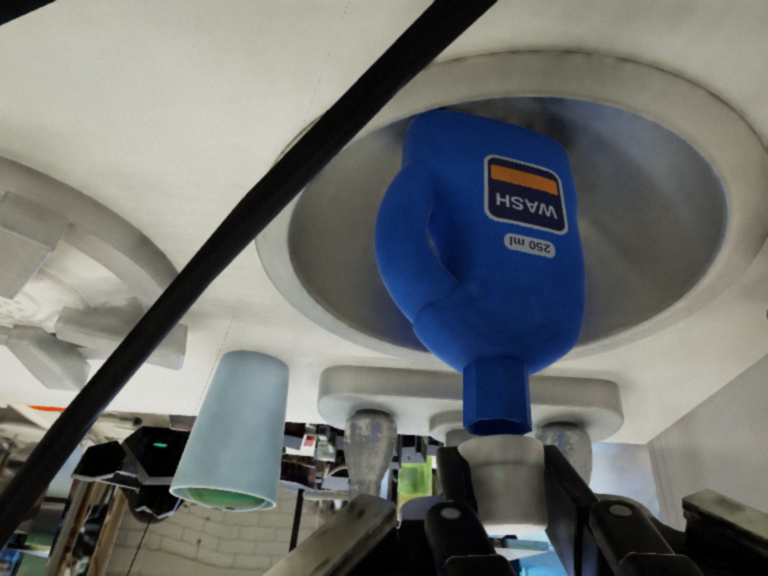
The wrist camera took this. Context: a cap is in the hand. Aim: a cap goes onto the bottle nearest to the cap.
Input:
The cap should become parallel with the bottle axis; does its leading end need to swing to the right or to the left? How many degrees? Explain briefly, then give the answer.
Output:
Leading end at (499, 446)
20 mm back along its center line: (507, 518)
If it were straight, that would be at (502, 518)
The difference has a component of 5.2 px to the right
At about 3.66 px/mm, that's 5.2 / 3.66 = 1.4 mm
Its rear end leans asin(1.4 / 20) = 4° that way, so its leading end points to the left
=> right, 4 degrees
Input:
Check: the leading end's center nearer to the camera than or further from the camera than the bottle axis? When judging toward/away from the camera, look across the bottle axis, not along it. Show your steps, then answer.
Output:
Leading end at (499, 446), bottle at (497, 428)
Gap along the axis ≈ 3.6 mm
Pushed straight on, it lands at (498, 435)
Its miss has a component of 6.3 px further from the camera
Scale that way ≈ 1.07 px/mm
Offset = 6.3 / 1.07 = 5.9 mm
=> further
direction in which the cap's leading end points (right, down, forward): [0.00, -0.84, 0.54]
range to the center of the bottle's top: 16.4 cm
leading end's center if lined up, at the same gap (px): (497, 440)
